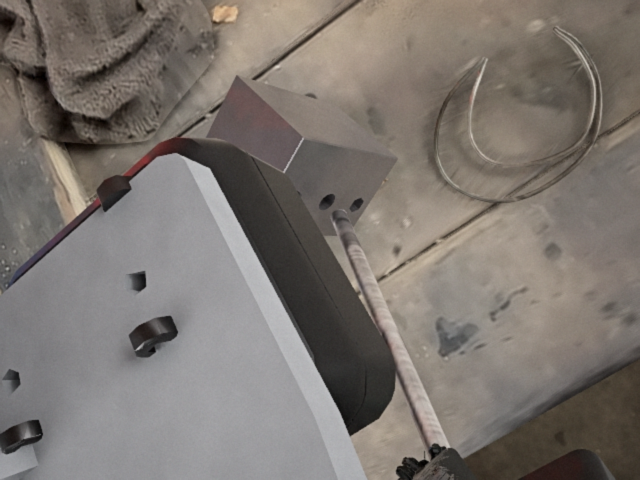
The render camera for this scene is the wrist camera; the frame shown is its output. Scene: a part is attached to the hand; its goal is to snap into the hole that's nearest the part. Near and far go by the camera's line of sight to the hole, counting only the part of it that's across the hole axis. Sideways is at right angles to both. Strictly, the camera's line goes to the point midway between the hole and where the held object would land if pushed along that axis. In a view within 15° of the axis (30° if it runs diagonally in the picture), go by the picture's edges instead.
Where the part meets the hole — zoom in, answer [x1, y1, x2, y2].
[290, 170, 410, 290]
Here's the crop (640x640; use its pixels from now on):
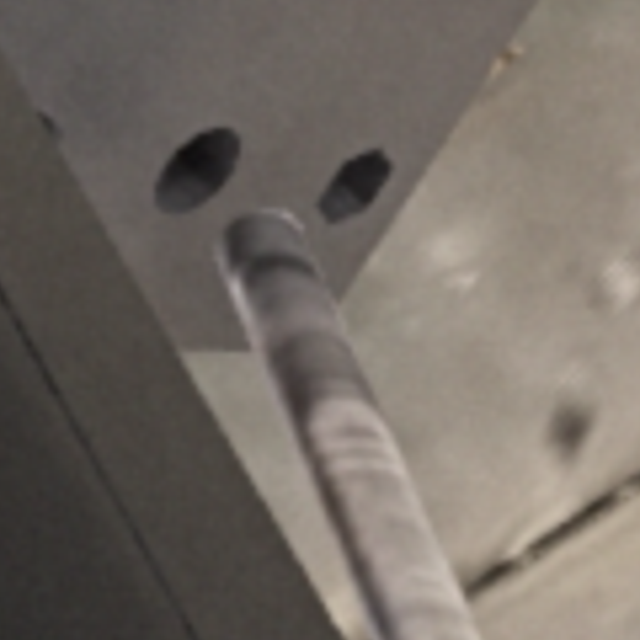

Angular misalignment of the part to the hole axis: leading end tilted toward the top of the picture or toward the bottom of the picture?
up

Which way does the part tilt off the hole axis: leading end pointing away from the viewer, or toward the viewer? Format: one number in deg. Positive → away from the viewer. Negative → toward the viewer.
18

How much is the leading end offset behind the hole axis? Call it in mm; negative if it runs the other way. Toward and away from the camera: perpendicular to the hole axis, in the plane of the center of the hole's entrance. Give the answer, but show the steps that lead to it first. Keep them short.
Leading end at (258, 243), hole at (197, 171)
Gap along the axis ≈ 6.6 mm
Pushed straight in, it lands at (205, 190)
Its miss has a component of 19.3 px away from the viewer
Scale that way ≈ 6.9 px/mm
Offset = 19.3 / 6.9 = 2.8 mm
Answer: 2.8

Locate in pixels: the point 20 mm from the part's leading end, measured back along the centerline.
(334, 421)

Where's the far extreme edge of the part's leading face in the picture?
(278, 269)

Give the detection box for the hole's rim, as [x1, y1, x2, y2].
[154, 127, 240, 214]

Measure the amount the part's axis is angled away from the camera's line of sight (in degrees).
44

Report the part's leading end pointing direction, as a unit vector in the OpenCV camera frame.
[-0.25, -0.66, 0.70]

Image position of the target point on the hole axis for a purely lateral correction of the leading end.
(251, 224)
